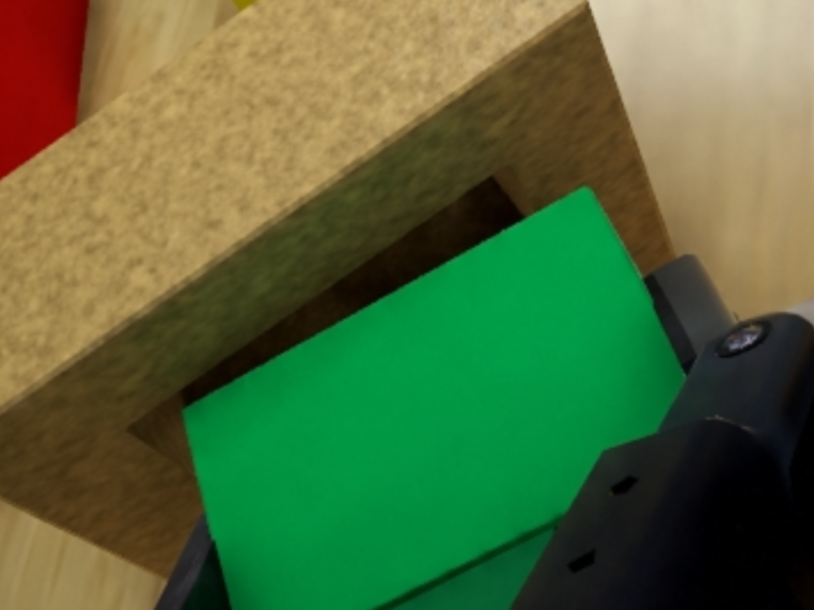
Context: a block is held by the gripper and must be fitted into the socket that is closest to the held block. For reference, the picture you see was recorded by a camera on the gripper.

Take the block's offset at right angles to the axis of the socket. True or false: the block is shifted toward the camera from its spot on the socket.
True
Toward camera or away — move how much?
4.1 mm away from the camera.
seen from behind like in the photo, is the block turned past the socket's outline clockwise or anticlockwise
anticlockwise
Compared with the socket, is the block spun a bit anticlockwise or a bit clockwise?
anticlockwise
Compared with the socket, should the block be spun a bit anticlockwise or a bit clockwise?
clockwise
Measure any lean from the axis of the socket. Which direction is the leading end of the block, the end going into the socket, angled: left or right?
right
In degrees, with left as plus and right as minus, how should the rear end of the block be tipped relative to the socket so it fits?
-10°
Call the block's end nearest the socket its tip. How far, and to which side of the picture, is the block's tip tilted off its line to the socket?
10° to the right
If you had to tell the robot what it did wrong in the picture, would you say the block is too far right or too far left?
I'd say it's too far right.
